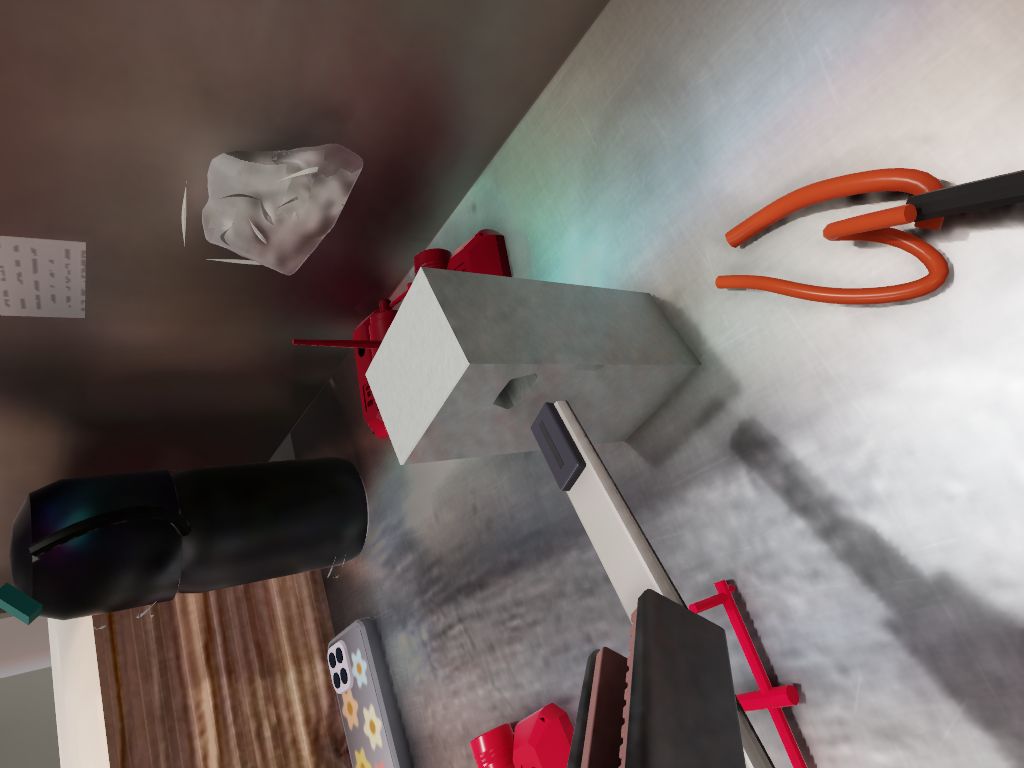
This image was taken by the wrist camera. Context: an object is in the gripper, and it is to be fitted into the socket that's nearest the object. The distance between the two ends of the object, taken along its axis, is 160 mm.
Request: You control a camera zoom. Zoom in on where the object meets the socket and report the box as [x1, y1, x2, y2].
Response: [380, 260, 700, 580]
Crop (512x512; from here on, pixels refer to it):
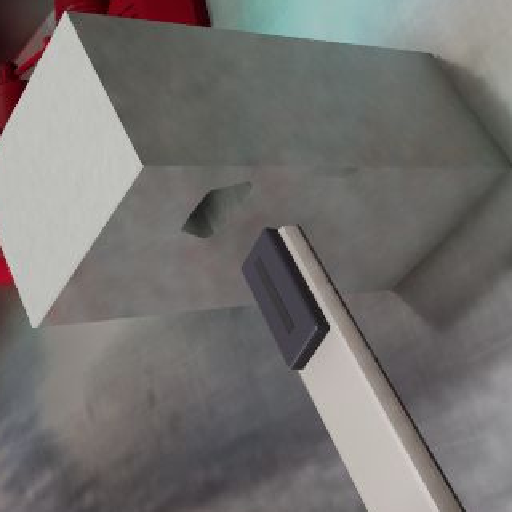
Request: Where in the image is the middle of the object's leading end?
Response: [268, 250]
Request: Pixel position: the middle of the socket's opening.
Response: [214, 211]
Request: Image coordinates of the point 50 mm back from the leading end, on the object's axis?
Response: [371, 448]
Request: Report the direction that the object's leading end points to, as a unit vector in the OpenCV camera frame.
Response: [-0.31, -0.64, 0.70]
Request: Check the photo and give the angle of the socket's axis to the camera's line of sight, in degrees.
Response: 61 degrees
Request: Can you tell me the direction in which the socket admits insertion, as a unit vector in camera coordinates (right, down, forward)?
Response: [-0.41, -0.77, 0.49]
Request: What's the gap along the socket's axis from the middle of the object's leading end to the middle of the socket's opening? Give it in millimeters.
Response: 14.1 mm
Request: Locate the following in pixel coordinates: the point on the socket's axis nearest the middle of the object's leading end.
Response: [242, 264]
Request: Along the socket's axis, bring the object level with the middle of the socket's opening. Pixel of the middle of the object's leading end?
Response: [238, 197]
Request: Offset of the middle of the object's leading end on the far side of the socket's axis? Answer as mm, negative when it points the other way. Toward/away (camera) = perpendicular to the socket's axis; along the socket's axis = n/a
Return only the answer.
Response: -0.3
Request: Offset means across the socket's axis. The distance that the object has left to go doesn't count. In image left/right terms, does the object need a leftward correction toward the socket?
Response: Yes
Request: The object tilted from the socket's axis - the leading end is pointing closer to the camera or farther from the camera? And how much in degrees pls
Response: Farther, 15 degrees
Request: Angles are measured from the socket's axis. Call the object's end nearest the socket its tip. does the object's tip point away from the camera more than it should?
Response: yes
